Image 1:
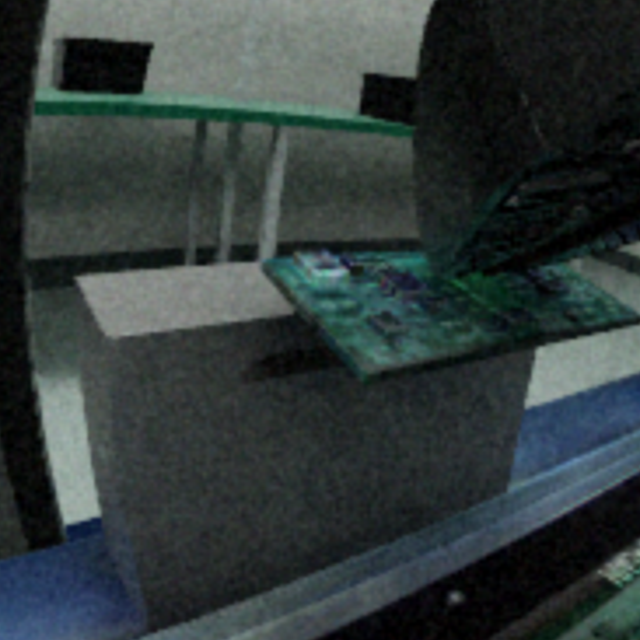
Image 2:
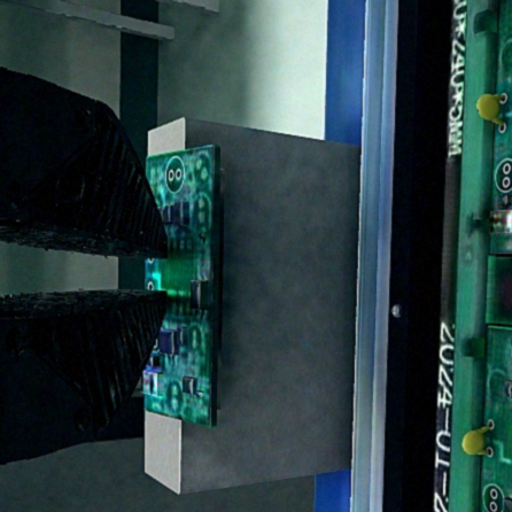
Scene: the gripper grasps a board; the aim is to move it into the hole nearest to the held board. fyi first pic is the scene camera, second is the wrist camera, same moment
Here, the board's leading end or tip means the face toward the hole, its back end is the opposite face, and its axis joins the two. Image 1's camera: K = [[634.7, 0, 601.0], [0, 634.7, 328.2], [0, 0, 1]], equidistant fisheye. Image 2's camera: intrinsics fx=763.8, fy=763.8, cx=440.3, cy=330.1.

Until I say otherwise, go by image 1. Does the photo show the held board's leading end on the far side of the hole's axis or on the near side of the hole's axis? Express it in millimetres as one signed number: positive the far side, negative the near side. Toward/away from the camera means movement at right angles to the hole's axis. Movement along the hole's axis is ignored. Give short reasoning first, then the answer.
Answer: Image 1: leading end at [421, 249], hole at [396, 344]
Image 2: leading end at [144, 284], hole at [214, 290]
Let g be the gap along the axis, d the offset away from image 1's camera, and s the offset downward in image 1
s ≈ -18.1 mm
In image 1 it looks -5.5 mm out along the axis: 0.7 g + 0.71 d + 0.07 s = -5.5
In image 2 it looks 0.0 mm across the axis (down is positive): -0.92 d + 0.39 s = 0.0
Solving: g = 1.7 mm, d = -7.7 mm
Answer: -7.7

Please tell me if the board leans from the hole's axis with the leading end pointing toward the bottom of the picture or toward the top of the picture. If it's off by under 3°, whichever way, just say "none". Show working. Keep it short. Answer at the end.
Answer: Leading end at [421, 249]
30 mm back along its center line: [532, 332]
If it were straight, that would be at [539, 302]
The difference has a component of 28.5 px toward the bottom of the picture
At about 6.29 px/mm, that's 28.5 / 6.29 = 4.5 mm
Its back end leans asin(4.5 / 30) = 9° that way, so its leading end points toward the top of the picture
Answer: up

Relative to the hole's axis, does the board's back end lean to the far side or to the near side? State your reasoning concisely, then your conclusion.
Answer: If it were straight, the board would be seen about 43° from end-on
It's seen about 47° from end-on
Its back end leans 47 - 43 = 4° to the far side, so its leading end points to the near side
Answer: far side
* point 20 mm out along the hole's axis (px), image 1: [464, 386]
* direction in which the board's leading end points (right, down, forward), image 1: [-0.75, -0.51, 0.43]
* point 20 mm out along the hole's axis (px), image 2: [245, 292]
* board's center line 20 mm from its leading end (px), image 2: [185, 286]
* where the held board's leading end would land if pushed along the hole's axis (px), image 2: [142, 284]
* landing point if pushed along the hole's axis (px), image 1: [415, 247]

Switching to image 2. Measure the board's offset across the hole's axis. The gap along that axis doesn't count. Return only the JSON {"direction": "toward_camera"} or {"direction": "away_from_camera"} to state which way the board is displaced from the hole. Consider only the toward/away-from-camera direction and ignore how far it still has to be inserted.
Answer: {"direction": "toward_camera"}

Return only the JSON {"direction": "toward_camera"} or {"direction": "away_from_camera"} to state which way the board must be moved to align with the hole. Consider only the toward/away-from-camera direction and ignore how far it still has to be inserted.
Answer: {"direction": "away_from_camera"}
